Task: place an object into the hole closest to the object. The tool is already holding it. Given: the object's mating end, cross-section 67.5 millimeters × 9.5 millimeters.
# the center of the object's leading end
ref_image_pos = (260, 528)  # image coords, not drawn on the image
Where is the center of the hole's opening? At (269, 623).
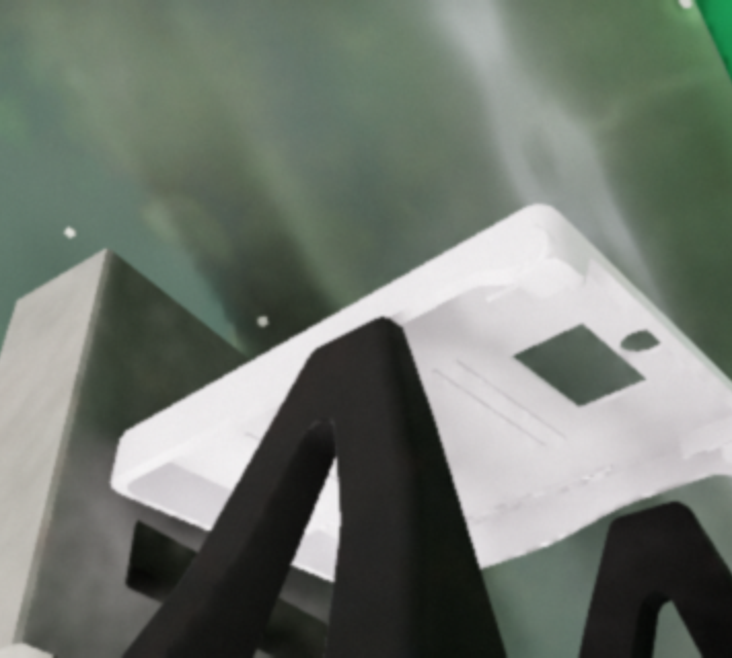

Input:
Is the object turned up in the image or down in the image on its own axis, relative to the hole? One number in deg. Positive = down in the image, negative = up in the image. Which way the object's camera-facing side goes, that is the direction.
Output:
+2
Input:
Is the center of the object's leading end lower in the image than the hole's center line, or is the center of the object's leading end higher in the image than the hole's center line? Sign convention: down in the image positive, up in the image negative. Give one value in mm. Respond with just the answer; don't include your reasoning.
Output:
-16.7
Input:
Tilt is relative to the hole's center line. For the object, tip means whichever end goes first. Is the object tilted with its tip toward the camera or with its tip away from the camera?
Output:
It's tilted 9° with its tip away from the camera.
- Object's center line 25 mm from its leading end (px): (358, 487)
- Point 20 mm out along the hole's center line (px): (357, 591)
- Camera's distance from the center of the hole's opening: 18.4 cm
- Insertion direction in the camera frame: [-0.85, 0.39, 0.35]
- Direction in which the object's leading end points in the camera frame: [-0.77, 0.40, 0.50]
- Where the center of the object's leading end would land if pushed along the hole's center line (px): (239, 537)
